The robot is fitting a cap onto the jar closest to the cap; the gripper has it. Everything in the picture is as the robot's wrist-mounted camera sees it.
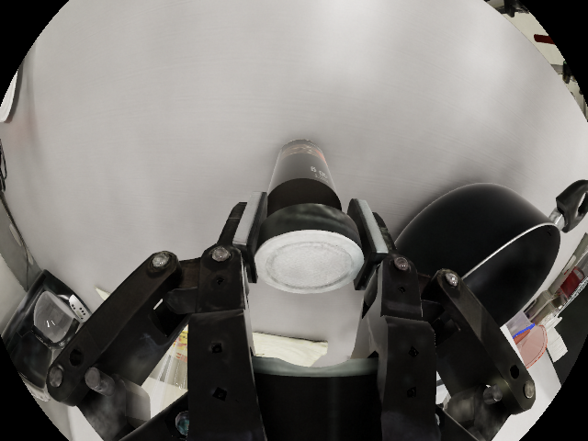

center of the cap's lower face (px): (308, 242)
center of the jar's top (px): (302, 215)
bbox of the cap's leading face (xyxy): [257, 203, 358, 269]
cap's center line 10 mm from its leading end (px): (308, 263)
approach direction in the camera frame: [0.02, -0.55, 0.83]
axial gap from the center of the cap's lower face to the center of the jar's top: 26.3 mm
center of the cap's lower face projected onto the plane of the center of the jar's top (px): (306, 208)

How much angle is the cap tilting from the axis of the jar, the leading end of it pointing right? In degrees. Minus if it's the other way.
1

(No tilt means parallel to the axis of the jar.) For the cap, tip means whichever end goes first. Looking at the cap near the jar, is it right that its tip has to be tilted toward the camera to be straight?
No

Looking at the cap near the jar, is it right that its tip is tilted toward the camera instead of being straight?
Yes

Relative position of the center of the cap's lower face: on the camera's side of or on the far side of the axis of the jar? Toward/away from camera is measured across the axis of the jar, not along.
camera's side

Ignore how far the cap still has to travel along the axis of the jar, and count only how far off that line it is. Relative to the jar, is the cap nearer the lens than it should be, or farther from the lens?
Nearer

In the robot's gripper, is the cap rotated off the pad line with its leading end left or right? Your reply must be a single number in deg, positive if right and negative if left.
-1
